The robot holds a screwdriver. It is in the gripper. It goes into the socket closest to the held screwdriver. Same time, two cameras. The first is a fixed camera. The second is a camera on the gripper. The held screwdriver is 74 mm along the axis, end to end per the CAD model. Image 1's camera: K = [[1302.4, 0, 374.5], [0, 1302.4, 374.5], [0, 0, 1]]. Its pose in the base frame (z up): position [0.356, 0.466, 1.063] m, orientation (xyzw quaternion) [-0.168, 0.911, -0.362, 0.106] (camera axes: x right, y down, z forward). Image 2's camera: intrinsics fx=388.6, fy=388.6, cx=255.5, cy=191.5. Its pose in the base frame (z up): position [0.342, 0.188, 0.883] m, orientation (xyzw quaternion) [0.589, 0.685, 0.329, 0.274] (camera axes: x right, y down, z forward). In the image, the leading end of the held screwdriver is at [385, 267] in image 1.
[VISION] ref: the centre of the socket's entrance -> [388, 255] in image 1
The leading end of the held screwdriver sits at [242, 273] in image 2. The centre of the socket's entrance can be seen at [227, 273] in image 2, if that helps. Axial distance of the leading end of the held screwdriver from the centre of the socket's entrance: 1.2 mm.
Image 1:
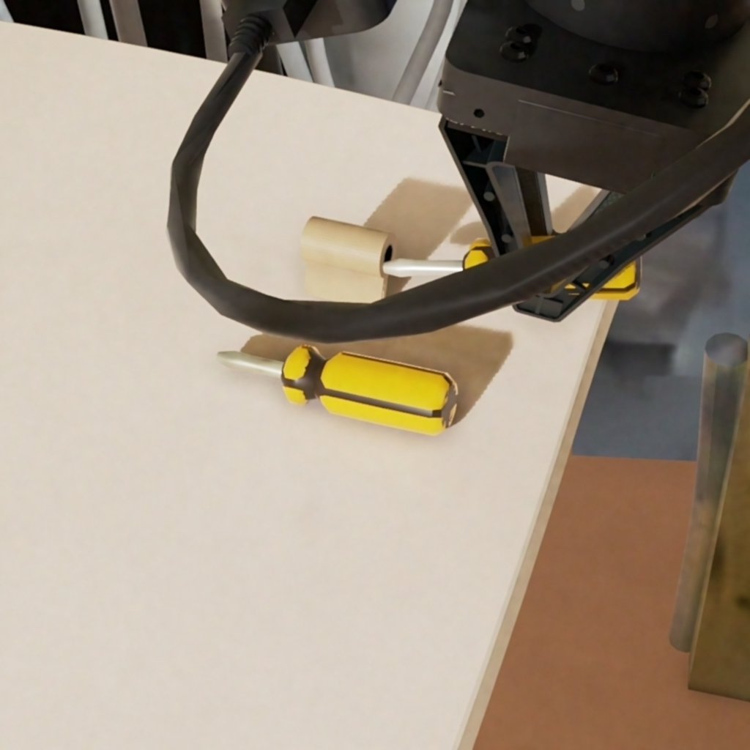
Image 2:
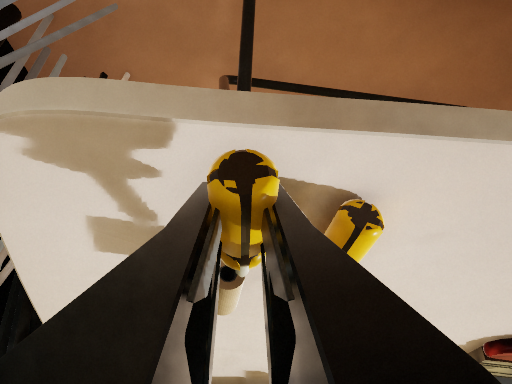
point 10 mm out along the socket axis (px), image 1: [419, 262]
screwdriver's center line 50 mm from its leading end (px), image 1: [552, 267]
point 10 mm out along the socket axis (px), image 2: [230, 261]
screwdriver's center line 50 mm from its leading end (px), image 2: [242, 217]
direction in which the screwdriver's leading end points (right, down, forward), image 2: [-0.03, 0.50, 0.87]
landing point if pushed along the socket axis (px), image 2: [241, 274]
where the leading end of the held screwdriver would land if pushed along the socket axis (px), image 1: [381, 266]

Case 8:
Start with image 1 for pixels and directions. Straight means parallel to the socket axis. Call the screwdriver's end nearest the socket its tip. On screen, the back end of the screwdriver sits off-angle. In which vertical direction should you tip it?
Down

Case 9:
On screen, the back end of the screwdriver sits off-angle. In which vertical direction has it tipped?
Up

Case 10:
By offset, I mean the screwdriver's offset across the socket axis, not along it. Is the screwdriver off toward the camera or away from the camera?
toward the camera

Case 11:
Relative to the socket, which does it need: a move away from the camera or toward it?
away

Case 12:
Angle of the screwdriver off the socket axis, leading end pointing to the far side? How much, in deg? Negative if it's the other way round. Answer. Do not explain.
1

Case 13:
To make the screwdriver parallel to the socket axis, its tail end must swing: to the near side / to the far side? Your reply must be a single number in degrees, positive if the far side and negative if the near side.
1

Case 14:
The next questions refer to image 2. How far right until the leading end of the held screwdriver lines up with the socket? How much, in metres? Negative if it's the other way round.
-0.0054
